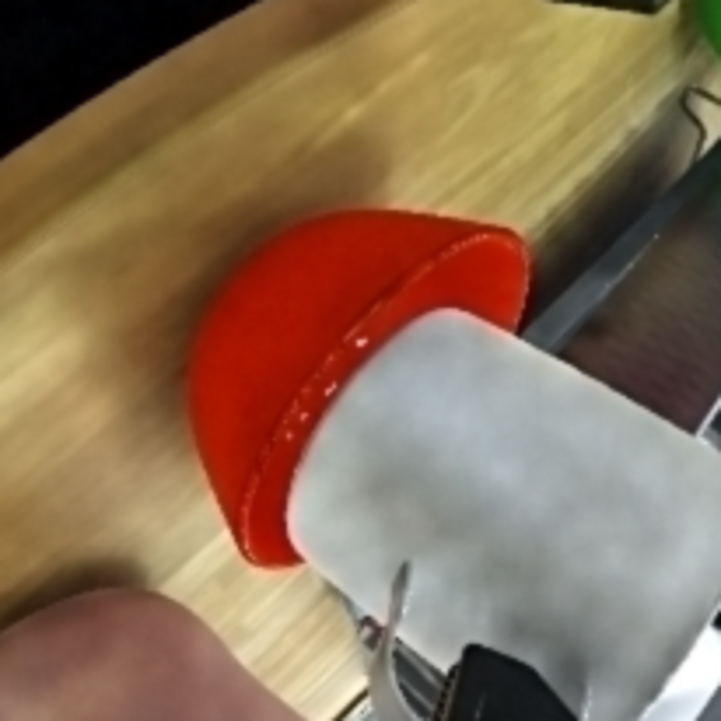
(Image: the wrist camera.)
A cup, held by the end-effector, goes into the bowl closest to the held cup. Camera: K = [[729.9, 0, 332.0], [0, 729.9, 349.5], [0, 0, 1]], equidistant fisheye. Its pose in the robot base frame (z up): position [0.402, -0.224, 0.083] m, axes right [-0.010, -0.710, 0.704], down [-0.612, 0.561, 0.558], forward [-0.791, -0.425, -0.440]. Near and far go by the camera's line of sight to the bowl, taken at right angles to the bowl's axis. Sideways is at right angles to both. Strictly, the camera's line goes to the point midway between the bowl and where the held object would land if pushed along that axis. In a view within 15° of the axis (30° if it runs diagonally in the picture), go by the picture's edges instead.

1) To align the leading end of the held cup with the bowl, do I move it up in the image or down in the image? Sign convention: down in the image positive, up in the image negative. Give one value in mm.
-6.3
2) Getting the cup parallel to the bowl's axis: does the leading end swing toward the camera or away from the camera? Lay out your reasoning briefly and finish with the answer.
If it were straight, the cup would be seen about 71° from end-on
It's seen about 68° from end-on
Its rear end leans 71 - 68 = 3° toward the camera, so its leading end points away from the camera
Answer: toward
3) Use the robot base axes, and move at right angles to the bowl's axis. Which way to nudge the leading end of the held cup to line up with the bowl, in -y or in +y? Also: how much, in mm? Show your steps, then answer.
Move down in the image ≈ -6.3 mm, along [-0.45, 0.89, 0.00]
Move away from the camera ≈ 22.5 mm, along [-0.89, -0.45, 0.00]
y: -6.3 × 0.89 + 22.5 × -0.45 = -15.7 mm
Answer: -y, 15.7 mm
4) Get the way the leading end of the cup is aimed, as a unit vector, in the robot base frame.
[-0.09, 0.05, -0.99]
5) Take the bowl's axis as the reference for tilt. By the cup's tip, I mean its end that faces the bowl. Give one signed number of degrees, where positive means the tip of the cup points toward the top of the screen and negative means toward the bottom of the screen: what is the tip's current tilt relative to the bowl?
-5
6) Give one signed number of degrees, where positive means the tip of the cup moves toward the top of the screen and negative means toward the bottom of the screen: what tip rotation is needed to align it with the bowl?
5
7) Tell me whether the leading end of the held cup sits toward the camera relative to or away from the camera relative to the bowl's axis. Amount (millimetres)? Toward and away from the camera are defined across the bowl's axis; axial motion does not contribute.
Hard to tell from this view: probably between 27.0 mm toward and 14.0 mm toward. A closer look or another angle would help.
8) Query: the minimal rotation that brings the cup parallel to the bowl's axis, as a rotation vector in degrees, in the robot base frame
[-3, -5, 0]
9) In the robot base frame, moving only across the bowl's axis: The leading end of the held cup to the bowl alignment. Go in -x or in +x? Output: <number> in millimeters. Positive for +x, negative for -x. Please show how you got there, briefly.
Move down in the image ≈ -6.3 mm, along [-0.45, 0.89, 0.00]
Move away from the camera ≈ 22.5 mm, along [-0.89, -0.45, 0.00]
x: -6.3 × -0.45 + 22.5 × -0.89 = -17.2 mm
Answer: -17.2
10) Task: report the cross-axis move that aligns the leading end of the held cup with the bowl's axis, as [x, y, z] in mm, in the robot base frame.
[-17.3, -15.7, 0.0]
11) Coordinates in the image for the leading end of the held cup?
(381, 432)
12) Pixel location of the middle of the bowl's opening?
(398, 413)
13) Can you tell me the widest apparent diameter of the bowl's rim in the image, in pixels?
401 px
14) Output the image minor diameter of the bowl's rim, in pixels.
134 px
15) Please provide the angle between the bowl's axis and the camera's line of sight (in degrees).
71°
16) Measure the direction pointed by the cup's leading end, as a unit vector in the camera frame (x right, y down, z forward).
[-0.74, -0.47, 0.48]
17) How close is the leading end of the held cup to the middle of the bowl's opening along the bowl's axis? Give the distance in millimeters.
7.5 mm
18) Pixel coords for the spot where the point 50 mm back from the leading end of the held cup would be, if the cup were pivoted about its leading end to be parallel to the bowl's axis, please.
(550, 570)
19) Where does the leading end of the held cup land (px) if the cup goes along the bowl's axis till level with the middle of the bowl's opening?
(358, 413)
